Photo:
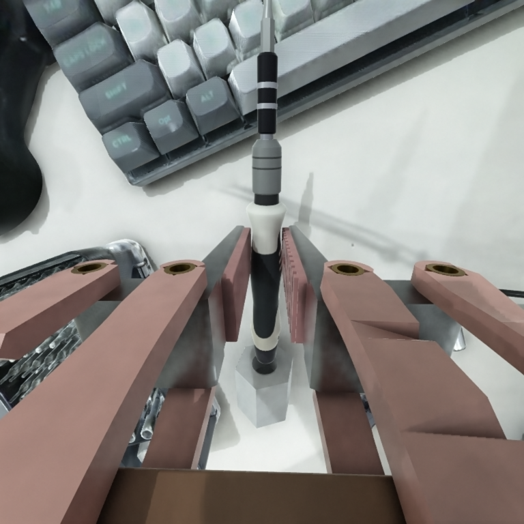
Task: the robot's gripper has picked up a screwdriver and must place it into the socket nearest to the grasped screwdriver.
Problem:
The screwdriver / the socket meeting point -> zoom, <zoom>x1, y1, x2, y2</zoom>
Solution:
<zoom>230, 290, 330, 390</zoom>
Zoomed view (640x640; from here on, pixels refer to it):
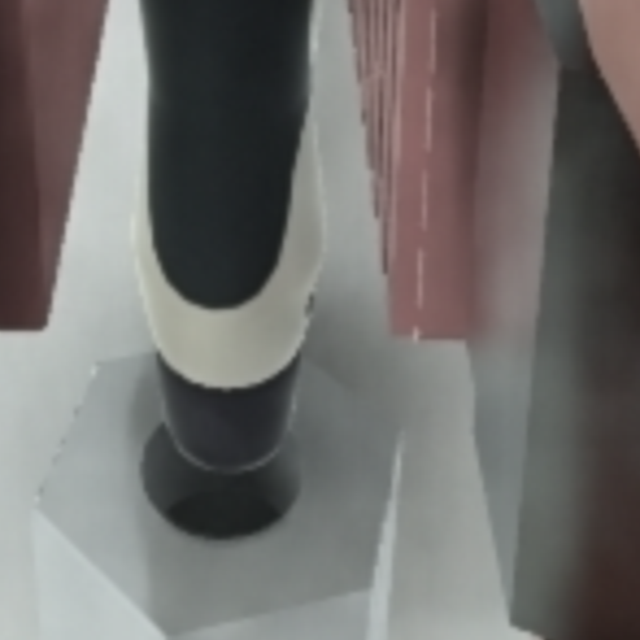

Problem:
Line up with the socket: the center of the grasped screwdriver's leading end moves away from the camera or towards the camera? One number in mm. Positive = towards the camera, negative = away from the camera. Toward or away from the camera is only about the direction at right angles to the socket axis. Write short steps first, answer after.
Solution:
Leading end at (227, 435), socket at (222, 466)
Gap along the axis ≈ 4.8 mm
Pushed straight in, it lands at (227, 470)
Its miss has a component of 4.3 px towards the camera
Scale that way ≈ 8.7 px/mm
Offset = 4.3 / 8.7 = 0.5 mm
So: -0.5

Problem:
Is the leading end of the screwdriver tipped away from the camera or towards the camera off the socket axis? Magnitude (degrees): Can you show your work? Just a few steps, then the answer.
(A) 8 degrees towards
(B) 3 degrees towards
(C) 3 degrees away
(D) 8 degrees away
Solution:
If it were straight, the screwdriver would be seen about 41° from end-on
It's seen about 38° from end-on
Its tail end leans 41 - 38 = 3° towards the camera, so its leading end points away from the camera
So: C

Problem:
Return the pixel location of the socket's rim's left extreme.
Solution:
(138, 464)

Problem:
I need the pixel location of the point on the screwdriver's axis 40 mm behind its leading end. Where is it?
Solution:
(229, 107)

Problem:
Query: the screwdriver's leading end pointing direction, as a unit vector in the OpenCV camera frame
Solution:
[0.00, 0.87, 0.49]

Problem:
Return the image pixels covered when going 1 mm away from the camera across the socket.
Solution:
8.7

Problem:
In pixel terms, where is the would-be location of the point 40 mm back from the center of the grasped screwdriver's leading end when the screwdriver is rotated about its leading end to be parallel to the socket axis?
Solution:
(230, 90)
